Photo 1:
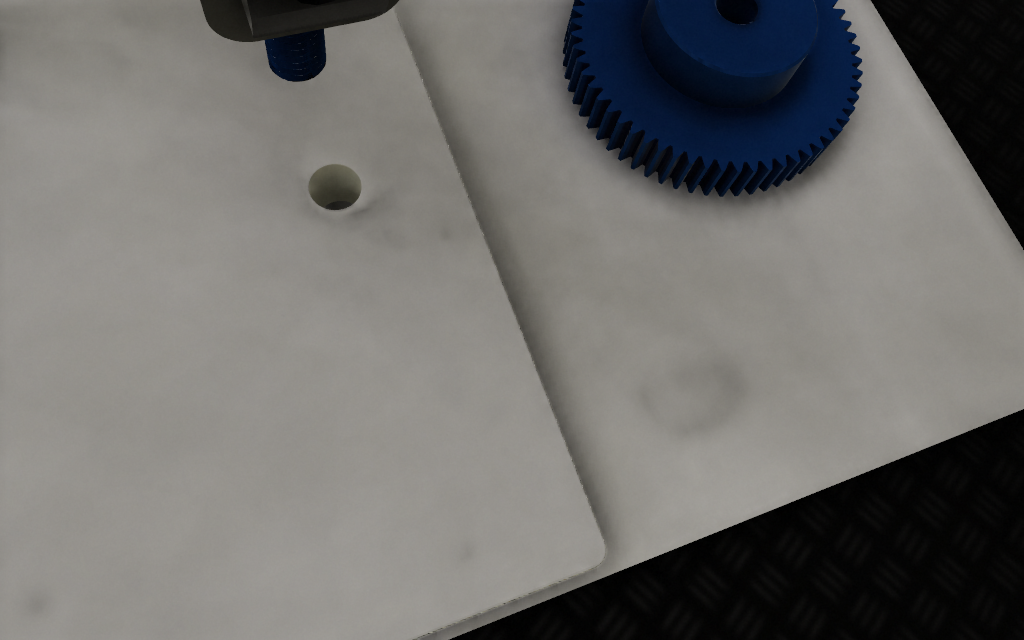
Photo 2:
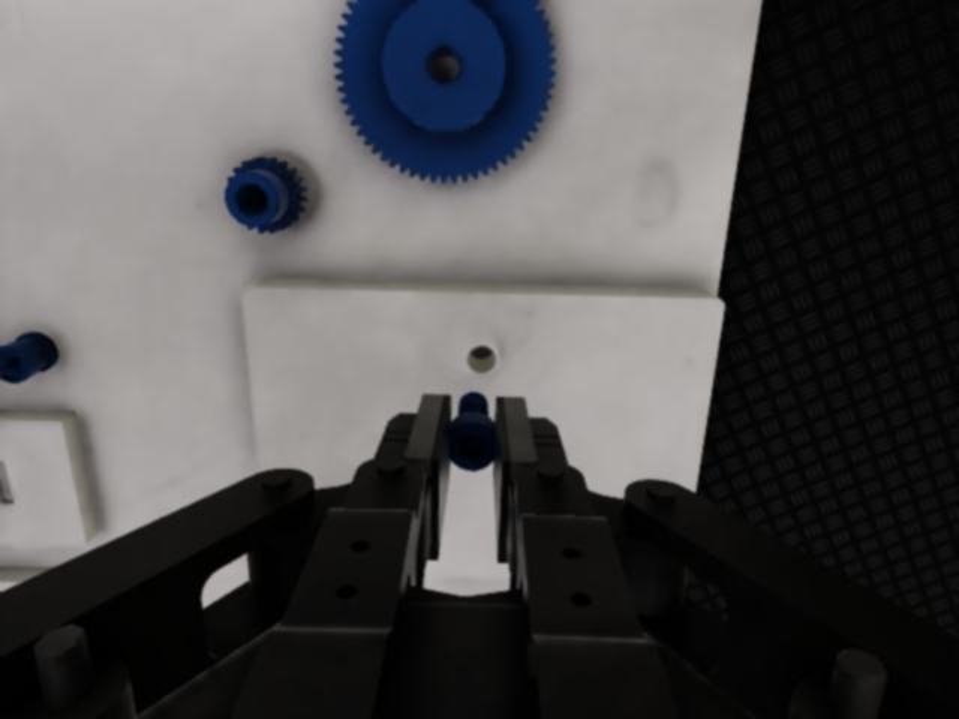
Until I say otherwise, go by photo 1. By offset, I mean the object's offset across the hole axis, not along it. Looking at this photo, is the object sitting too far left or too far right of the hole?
It's sitting too far left.
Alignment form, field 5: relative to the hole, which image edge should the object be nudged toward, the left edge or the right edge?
Right edge
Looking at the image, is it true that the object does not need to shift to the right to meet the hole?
No
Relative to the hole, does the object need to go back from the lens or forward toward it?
Forward toward the lens, 2 mm.
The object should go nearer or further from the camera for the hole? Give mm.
Nearer, 2 mm.
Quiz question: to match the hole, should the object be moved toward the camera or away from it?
Toward it
